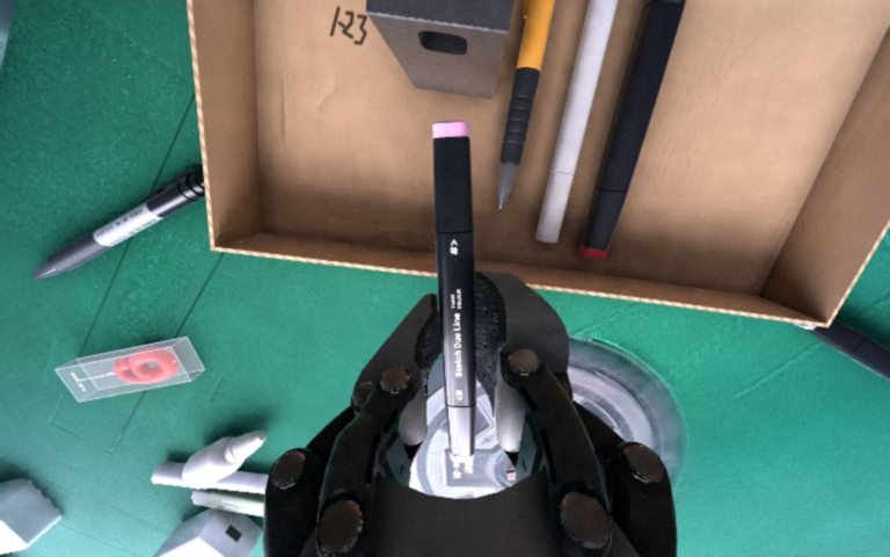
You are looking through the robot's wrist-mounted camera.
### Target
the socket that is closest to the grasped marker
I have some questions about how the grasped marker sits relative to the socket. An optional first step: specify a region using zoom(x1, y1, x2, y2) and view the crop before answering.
zoom(300, 0, 680, 380)
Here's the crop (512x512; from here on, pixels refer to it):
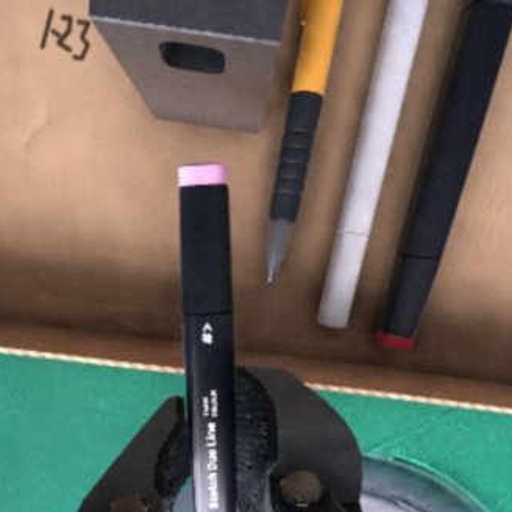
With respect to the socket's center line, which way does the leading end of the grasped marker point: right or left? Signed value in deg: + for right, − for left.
-11
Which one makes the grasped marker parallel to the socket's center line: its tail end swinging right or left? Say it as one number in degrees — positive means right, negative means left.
-11
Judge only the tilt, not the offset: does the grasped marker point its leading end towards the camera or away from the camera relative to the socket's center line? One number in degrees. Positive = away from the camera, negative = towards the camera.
-1
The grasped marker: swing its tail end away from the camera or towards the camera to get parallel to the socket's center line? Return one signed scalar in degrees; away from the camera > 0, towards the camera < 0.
-1
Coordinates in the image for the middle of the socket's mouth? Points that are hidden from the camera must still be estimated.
(192, 58)
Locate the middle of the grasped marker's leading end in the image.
(203, 165)
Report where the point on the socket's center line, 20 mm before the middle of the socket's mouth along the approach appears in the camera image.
(181, 151)
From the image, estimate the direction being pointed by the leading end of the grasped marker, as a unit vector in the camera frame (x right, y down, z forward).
[-0.05, -0.94, -0.34]
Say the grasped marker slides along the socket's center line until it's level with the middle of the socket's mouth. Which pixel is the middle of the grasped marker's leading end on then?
(217, 63)
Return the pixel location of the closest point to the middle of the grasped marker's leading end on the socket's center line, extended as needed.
(180, 161)
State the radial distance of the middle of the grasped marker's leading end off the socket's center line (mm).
6.0 mm
